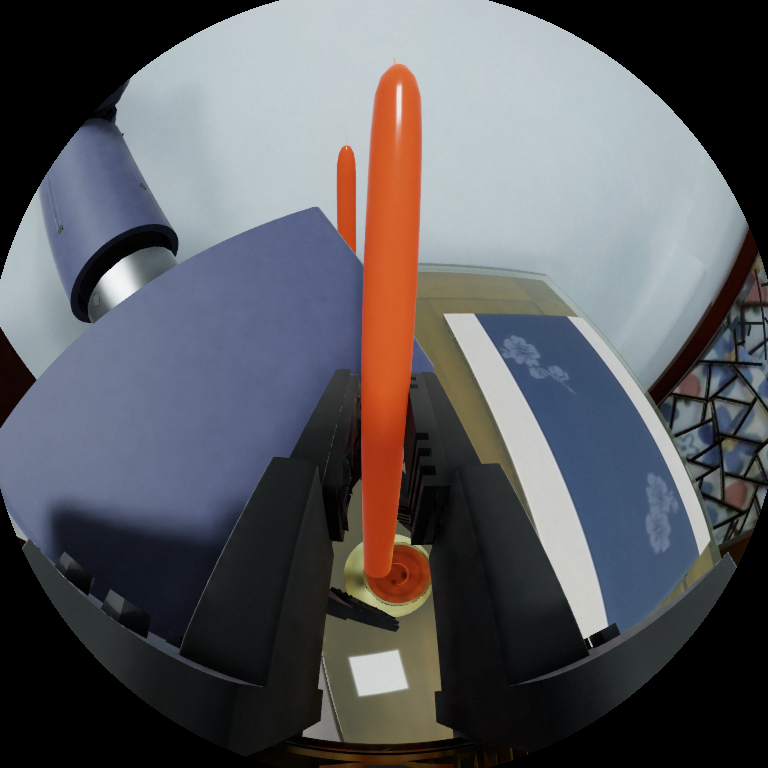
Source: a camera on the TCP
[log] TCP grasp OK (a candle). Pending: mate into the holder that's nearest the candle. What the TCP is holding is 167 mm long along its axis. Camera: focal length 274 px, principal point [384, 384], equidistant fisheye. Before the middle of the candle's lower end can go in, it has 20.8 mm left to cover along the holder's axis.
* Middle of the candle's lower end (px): [377, 567]
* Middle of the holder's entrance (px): [398, 573]
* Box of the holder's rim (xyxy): [367, 545, 428, 602]
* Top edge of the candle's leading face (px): [377, 556]
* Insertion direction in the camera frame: [-0.05, 0.65, 0.76]
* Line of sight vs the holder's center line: 6°
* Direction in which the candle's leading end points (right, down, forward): [-0.04, 0.91, 0.42]
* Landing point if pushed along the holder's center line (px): [376, 569]
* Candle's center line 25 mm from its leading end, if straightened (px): [379, 564]
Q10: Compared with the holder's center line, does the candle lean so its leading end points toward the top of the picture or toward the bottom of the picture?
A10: Down
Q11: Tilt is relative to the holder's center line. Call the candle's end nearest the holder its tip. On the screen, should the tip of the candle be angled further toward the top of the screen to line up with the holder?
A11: Yes
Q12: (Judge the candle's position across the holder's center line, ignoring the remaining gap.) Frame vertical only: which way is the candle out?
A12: Toward the top
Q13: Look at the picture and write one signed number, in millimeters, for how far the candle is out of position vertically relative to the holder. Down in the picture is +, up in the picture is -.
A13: -2 mm
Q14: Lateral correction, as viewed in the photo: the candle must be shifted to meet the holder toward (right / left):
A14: Right
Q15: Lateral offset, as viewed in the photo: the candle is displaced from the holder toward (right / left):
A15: Left
